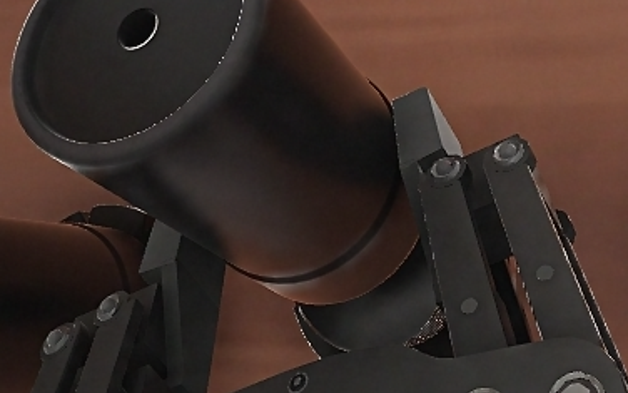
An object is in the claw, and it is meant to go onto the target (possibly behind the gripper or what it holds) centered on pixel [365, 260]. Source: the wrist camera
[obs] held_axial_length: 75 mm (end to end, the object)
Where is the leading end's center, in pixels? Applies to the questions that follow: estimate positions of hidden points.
(330, 194)
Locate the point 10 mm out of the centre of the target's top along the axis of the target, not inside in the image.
(352, 258)
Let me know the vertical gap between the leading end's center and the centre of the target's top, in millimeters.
10.7
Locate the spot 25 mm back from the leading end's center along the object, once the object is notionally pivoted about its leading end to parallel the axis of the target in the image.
(290, 177)
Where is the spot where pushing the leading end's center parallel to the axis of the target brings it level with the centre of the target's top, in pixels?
(345, 200)
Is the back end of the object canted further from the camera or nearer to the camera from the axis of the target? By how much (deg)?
8° further
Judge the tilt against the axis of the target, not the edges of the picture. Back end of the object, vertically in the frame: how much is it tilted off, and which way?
9°, up
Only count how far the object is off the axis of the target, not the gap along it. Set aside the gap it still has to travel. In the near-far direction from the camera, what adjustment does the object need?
Move it nearer the camera.
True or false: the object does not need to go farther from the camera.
True
